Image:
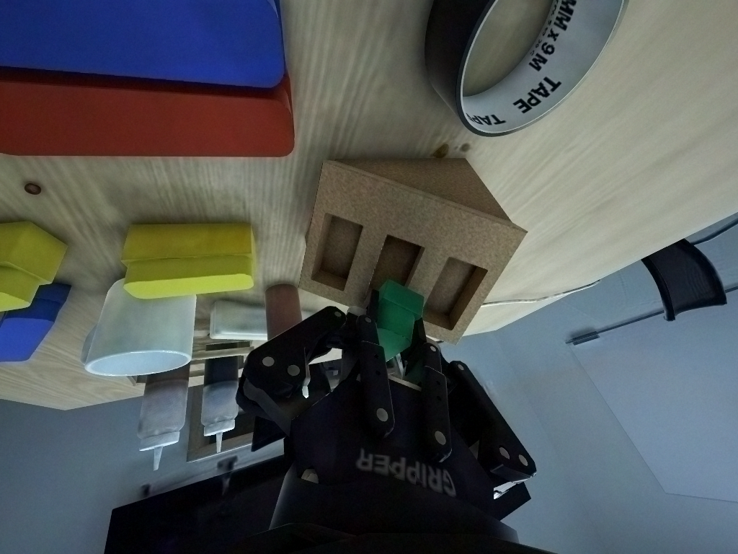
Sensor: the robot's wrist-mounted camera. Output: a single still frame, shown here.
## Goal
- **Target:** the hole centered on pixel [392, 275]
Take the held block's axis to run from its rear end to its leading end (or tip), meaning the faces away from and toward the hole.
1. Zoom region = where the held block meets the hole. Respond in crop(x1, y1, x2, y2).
crop(290, 170, 510, 390)
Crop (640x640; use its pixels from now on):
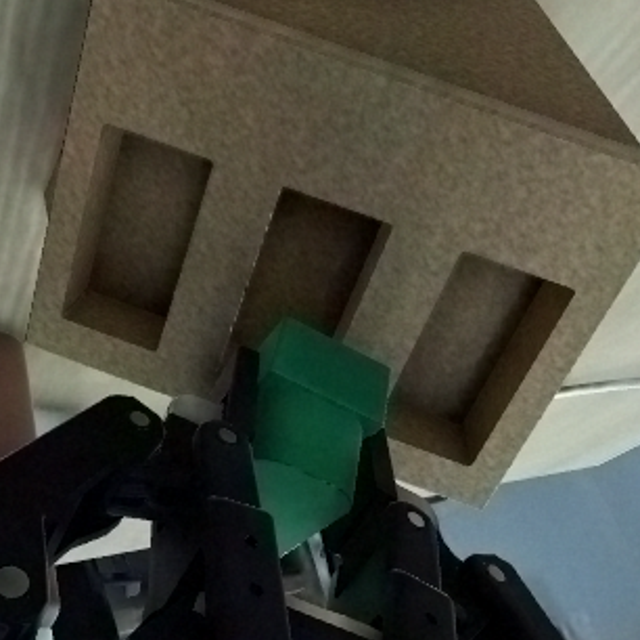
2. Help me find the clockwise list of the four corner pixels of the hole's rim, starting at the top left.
(281, 185), (394, 225), (312, 409), (215, 374)
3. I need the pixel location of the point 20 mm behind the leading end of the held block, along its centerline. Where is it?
(270, 457)
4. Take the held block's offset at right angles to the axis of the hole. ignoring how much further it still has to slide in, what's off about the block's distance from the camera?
it's too far
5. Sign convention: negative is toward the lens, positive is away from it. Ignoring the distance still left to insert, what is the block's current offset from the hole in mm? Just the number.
23.1
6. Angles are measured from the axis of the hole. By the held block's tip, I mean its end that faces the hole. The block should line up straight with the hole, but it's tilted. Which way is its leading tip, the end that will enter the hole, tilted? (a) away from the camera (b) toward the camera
b
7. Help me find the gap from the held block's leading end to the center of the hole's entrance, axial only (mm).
14.2
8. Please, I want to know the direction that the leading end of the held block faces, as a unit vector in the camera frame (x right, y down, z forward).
[0.24, -0.71, 0.66]
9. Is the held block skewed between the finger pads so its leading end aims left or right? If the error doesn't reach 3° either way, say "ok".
ok
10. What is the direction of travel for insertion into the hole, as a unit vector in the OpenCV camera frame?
[0.17, -0.41, 0.89]
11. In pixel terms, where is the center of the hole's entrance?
(298, 305)
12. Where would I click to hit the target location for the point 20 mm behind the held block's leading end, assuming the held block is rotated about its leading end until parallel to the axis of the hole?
(276, 438)
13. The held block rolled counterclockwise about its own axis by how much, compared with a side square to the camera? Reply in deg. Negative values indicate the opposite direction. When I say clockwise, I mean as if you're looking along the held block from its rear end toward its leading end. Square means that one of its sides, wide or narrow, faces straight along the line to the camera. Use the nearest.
-19
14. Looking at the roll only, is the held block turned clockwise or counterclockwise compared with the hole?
clockwise
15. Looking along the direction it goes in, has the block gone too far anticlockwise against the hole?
No
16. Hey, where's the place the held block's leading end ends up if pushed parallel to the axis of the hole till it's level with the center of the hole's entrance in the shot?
(289, 373)
